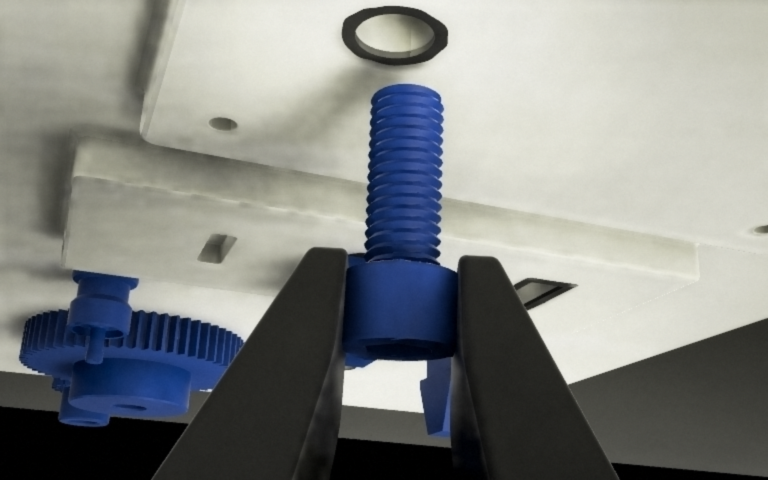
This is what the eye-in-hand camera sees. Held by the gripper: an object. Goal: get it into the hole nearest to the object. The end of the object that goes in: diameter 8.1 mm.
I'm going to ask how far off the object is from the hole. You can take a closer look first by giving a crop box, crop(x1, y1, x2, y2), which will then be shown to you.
crop(170, 0, 640, 470)
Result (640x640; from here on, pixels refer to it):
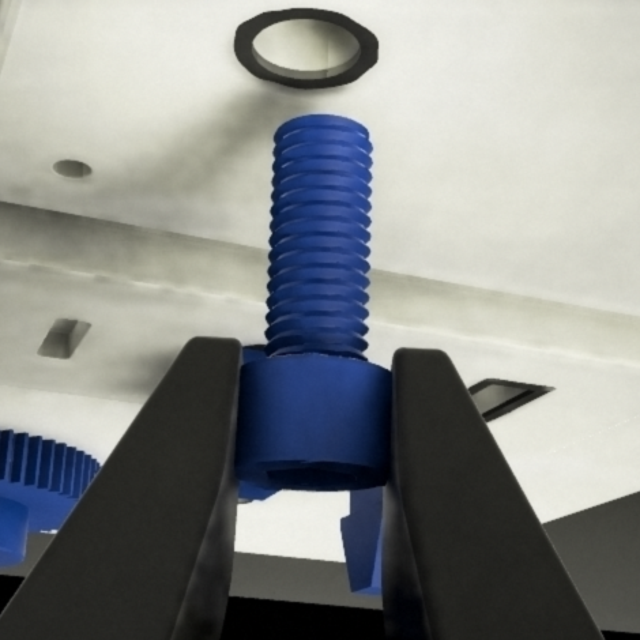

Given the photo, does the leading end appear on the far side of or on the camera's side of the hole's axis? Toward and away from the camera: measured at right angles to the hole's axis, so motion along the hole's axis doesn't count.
far side

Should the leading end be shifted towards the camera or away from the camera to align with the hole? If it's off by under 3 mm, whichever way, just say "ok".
towards

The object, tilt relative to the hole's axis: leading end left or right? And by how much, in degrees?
0.2 deg right

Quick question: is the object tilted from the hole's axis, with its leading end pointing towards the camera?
yes

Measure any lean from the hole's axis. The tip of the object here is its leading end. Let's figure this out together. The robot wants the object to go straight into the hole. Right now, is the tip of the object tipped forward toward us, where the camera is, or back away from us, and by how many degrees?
Forward toward us, 3.2 degrees.

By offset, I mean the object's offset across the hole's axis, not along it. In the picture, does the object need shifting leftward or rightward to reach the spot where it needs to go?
It needs shifting leftward.

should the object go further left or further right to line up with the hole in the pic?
further left

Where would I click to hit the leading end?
(323, 136)

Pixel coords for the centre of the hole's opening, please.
(306, 50)

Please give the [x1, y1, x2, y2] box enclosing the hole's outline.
[251, 18, 360, 79]

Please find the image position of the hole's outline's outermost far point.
(305, 79)

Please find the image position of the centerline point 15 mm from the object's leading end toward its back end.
(317, 310)

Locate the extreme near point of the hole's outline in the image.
(306, 18)

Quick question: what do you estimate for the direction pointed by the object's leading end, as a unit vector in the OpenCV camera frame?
[0.04, -0.96, 0.29]

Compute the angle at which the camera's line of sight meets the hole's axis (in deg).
57.3

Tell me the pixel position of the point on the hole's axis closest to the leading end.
(303, 113)

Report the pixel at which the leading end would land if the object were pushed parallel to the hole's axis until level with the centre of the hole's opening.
(325, 75)

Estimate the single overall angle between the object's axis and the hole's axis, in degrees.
3.2
